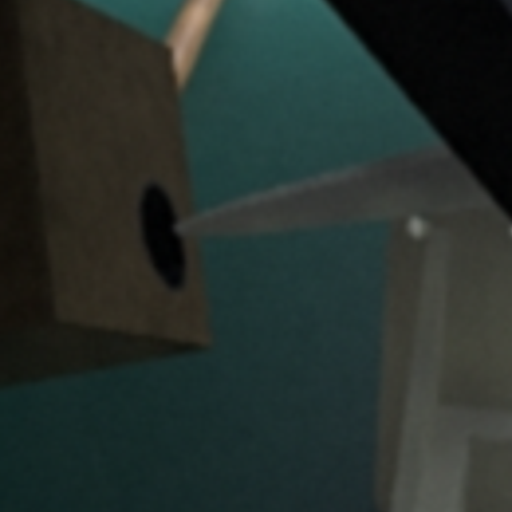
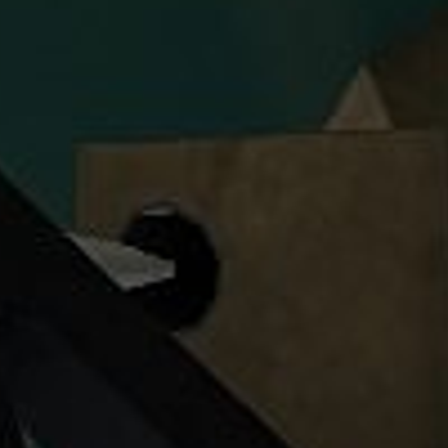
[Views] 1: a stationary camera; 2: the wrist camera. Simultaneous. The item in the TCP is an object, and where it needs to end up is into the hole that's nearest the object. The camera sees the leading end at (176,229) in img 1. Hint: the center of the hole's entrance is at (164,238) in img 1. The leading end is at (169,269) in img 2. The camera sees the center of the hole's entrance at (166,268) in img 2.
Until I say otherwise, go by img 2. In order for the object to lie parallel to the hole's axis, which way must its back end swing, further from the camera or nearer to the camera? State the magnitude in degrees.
nearer, 2 deg
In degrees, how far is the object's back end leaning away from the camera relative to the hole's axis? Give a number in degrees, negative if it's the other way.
2
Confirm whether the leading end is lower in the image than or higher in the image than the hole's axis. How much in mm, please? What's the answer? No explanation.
lower, 0.1 mm
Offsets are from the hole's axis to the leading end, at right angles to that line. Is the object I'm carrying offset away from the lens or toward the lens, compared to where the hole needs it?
It's offset toward the lens.
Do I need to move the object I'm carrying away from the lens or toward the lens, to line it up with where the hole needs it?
I need to move it away from the lens.
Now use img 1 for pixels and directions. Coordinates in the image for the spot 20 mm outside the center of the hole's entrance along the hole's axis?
(383,189)
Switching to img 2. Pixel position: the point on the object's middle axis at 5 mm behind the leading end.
(128,267)
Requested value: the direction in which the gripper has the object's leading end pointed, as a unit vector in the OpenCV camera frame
[0.50, 0.19, 0.84]
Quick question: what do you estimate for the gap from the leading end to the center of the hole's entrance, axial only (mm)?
1.9 mm
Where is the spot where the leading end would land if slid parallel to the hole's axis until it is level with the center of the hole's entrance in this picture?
(184,270)
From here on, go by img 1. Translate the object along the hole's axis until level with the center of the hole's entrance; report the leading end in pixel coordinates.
(156,234)
